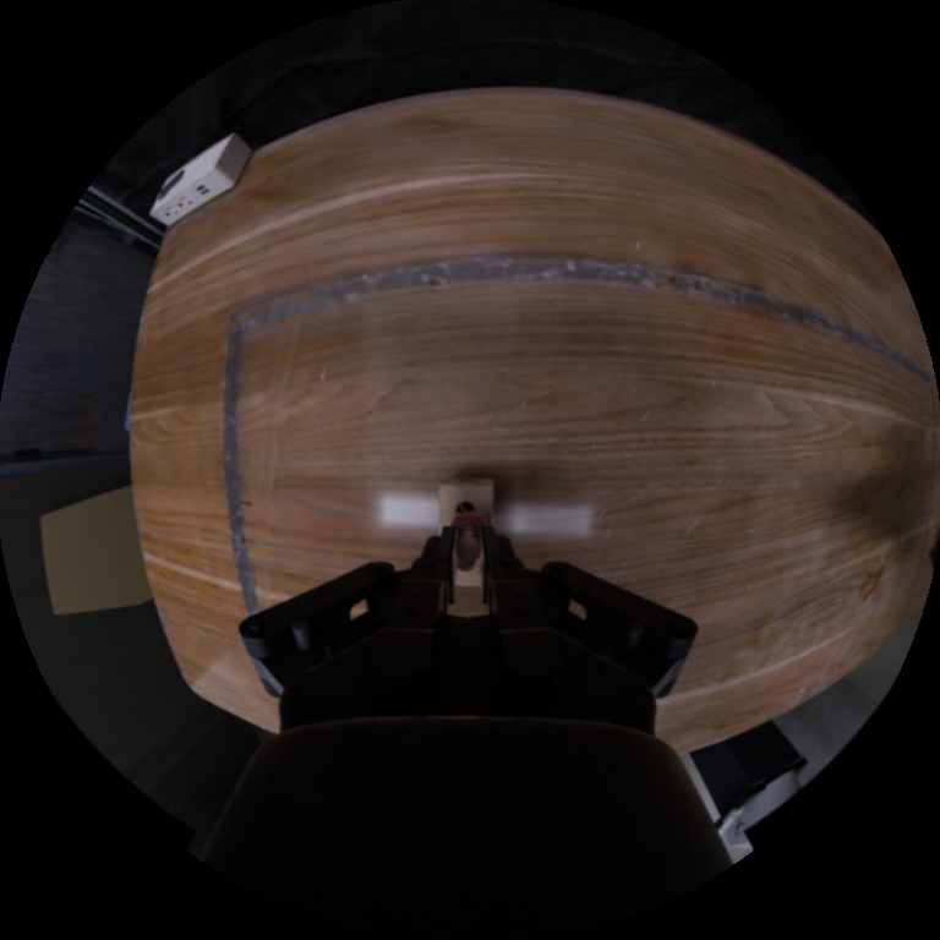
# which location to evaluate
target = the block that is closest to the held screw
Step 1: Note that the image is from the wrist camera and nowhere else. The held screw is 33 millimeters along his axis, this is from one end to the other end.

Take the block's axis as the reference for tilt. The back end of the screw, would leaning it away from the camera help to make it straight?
Yes

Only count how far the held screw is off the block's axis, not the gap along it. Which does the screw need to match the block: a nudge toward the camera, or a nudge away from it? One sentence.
It needs a nudge away from the camera.

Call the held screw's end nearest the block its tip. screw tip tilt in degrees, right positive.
-5
